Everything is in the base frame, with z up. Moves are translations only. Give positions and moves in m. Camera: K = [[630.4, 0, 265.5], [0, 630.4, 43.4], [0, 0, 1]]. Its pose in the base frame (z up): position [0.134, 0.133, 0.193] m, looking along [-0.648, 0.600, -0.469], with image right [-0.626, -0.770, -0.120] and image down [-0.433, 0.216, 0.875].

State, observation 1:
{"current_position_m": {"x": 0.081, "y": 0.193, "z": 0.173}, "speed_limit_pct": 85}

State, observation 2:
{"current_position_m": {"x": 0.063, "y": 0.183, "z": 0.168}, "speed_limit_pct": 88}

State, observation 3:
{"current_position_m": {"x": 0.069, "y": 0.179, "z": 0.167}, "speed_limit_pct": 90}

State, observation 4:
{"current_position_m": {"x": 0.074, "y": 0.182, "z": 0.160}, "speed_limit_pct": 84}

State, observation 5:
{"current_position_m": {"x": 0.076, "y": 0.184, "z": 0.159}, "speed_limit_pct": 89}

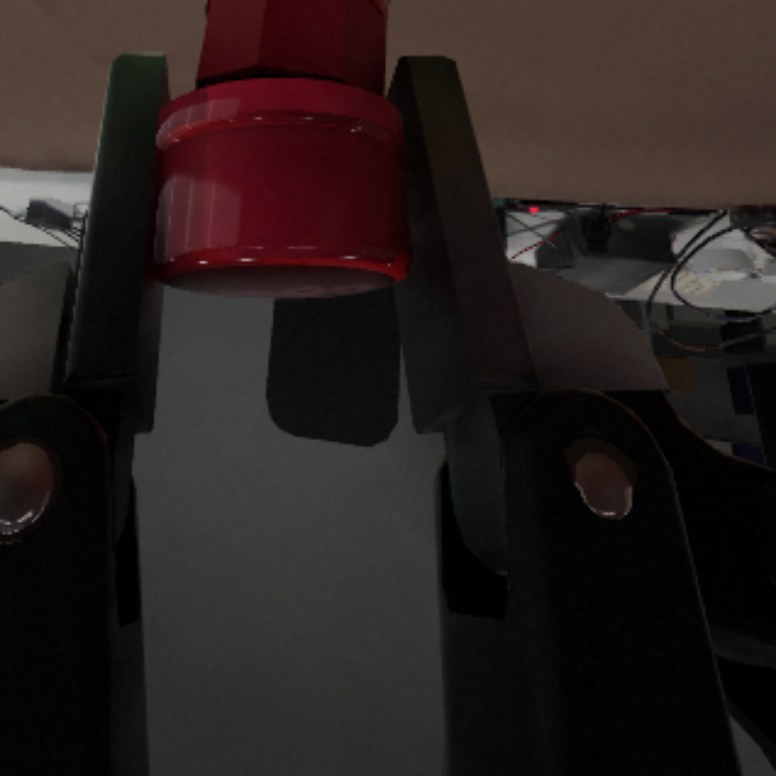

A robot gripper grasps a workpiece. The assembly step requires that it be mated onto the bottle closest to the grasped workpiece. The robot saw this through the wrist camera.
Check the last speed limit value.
89%

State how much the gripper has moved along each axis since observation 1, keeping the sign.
{"x": -0.005, "y": -0.009, "z": -0.014}

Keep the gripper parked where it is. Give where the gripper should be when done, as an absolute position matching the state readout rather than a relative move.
{"x": 0.076, "y": 0.184, "z": 0.159}
